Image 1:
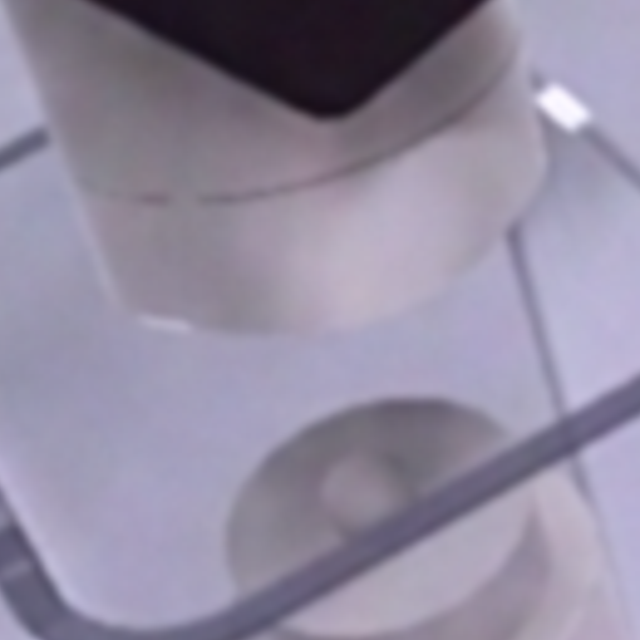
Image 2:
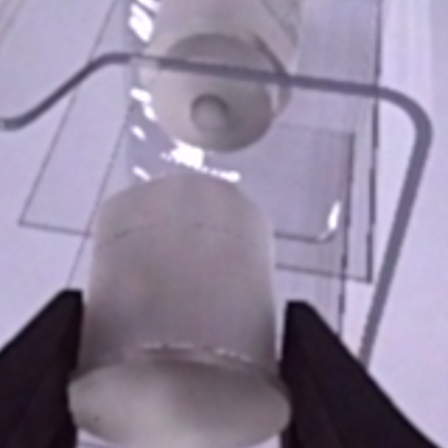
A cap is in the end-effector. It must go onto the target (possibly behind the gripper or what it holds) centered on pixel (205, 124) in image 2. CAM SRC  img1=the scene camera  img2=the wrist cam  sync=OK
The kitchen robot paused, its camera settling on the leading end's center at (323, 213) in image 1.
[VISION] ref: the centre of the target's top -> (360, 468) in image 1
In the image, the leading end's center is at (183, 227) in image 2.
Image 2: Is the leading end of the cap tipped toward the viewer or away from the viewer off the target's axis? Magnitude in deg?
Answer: Toward, 4°

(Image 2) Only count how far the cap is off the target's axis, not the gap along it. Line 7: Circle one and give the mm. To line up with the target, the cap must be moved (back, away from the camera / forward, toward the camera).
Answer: Forward, toward the camera, 3 mm

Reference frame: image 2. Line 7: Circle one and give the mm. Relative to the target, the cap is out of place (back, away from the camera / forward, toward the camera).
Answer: Back, away from the camera, 3 mm

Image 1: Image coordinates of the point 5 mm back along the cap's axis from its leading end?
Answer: (299, 129)

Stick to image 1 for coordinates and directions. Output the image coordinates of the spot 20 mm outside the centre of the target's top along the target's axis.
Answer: (258, 207)

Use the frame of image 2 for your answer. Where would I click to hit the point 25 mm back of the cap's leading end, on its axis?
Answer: (176, 402)

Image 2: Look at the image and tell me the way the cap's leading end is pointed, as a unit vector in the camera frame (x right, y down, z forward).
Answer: [0.06, -0.74, 0.67]

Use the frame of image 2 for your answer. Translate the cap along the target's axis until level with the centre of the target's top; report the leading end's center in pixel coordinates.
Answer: (205, 139)

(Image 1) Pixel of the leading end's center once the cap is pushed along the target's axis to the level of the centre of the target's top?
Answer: (406, 441)

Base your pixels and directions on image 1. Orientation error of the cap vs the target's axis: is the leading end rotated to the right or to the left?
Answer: Left

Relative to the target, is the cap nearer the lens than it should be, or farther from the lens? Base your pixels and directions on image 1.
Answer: Farther

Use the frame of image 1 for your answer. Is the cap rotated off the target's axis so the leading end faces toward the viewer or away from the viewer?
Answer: Toward

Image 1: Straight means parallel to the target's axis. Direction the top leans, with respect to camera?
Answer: Away from the camera.
